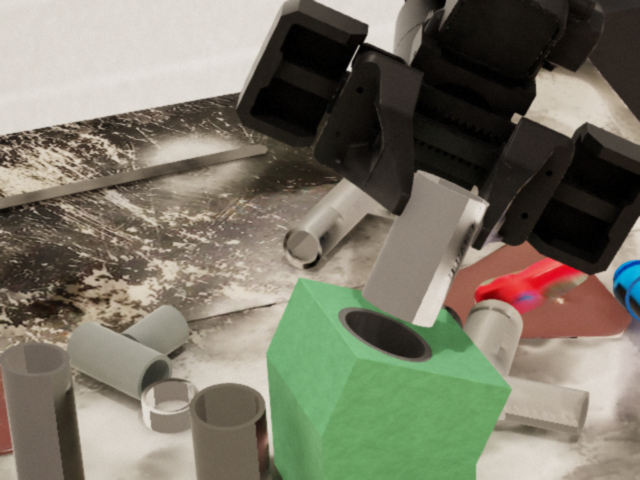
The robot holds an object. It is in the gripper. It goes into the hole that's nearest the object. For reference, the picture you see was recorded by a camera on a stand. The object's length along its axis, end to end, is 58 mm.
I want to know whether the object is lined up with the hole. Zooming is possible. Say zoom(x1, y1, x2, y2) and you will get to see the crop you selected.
zoom(240, 160, 500, 420)
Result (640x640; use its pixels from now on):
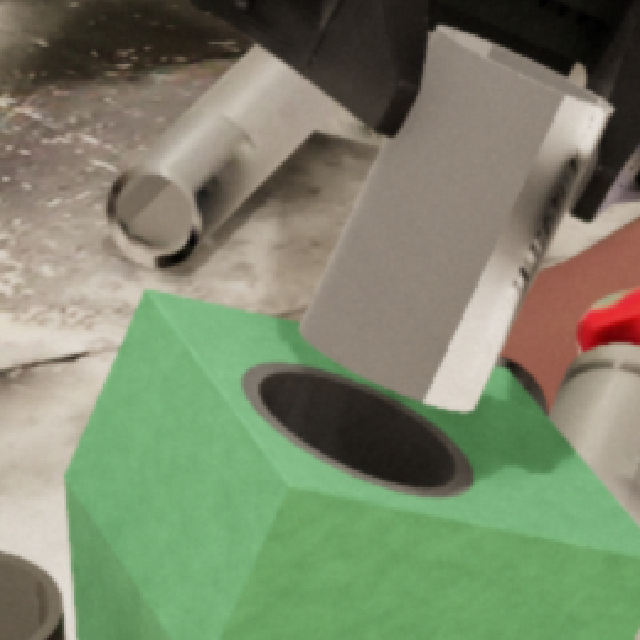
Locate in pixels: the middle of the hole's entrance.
(358, 429)
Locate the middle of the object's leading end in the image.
(386, 370)
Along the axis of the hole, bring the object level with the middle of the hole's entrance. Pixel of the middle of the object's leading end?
(350, 449)
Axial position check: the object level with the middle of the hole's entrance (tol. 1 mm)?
No
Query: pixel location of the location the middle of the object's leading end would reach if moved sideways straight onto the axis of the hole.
(394, 350)
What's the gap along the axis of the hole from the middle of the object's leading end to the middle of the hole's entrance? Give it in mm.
16.0 mm
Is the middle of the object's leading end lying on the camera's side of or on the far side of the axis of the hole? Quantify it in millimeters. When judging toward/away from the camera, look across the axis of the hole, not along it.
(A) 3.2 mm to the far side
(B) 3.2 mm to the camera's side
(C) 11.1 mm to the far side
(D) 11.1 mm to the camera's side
D
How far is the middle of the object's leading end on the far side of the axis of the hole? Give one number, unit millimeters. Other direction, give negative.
-11.1
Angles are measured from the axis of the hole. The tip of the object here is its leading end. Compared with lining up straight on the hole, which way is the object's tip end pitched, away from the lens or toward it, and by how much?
Toward the lens, 9.8°
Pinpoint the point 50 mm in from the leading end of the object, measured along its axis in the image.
(506, 108)
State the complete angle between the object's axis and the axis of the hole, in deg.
9.8°
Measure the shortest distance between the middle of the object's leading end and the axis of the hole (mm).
11.1 mm
